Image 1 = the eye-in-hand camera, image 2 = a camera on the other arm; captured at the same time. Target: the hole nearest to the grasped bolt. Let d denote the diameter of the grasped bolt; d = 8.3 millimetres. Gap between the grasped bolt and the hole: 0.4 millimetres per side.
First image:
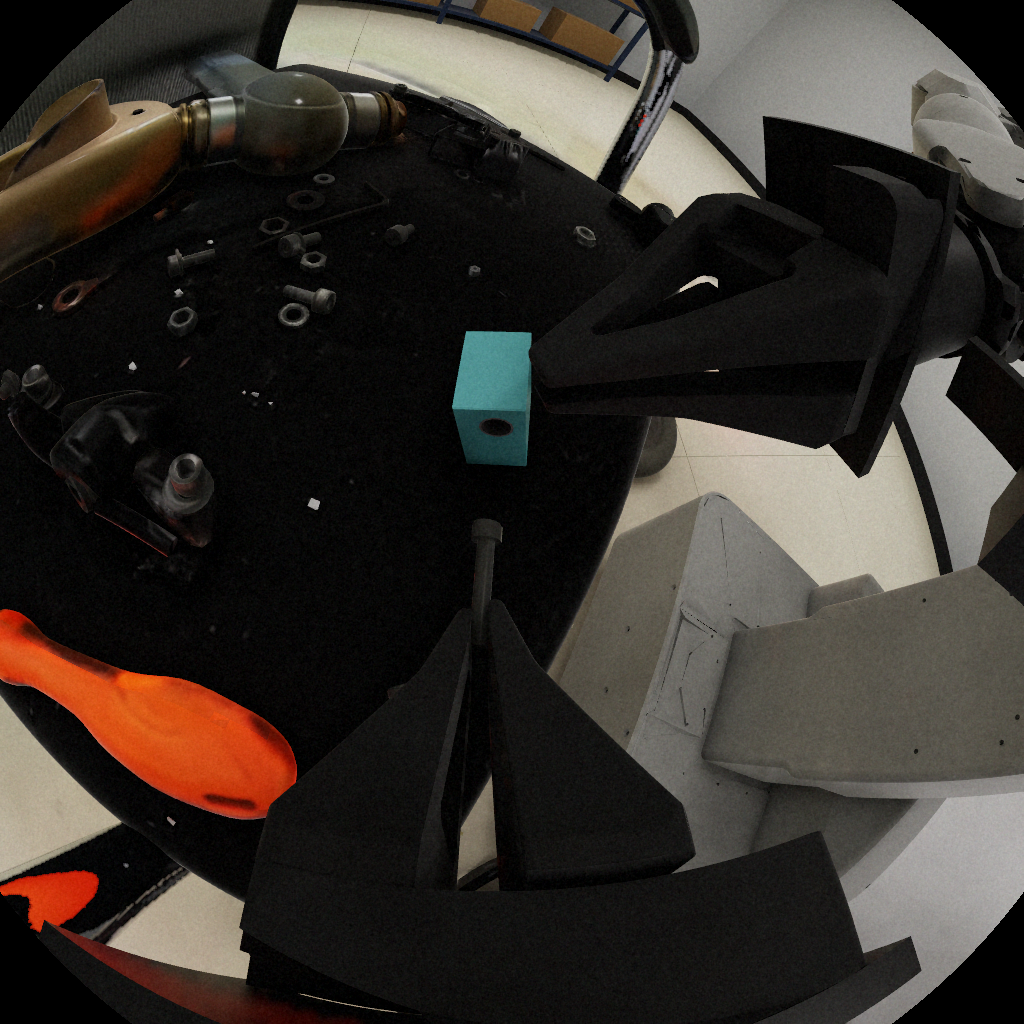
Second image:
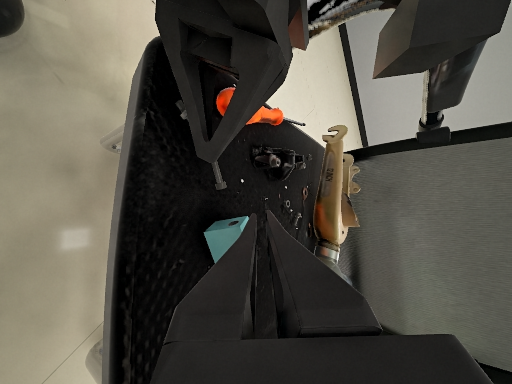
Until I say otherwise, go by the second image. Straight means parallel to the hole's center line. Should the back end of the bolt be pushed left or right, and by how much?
Left, 2°
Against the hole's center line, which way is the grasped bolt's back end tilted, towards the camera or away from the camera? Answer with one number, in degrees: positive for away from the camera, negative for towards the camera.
-2
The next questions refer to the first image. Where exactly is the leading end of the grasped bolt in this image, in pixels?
(487, 523)
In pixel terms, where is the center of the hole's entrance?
(496, 427)
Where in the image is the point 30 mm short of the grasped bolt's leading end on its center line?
(477, 634)
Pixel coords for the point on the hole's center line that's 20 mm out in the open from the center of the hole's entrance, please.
(489, 488)
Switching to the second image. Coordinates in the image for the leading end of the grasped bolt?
(221, 188)
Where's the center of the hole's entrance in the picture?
(233, 223)
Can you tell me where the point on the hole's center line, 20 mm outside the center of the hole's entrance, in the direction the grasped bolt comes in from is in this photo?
(226, 200)
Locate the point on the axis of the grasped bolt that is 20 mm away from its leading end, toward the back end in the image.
(215, 164)
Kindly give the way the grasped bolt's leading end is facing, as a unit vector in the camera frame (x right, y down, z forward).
[0.23, 0.95, 0.21]
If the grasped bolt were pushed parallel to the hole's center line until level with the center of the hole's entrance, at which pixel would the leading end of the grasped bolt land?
(233, 223)
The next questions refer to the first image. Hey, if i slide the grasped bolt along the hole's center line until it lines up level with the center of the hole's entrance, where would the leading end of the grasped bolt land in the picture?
(497, 428)
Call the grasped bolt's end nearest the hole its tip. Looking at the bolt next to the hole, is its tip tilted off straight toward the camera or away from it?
Its tip is tilted off away from the camera.
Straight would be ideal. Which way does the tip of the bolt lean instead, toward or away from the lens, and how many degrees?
Away from the lens, 3°
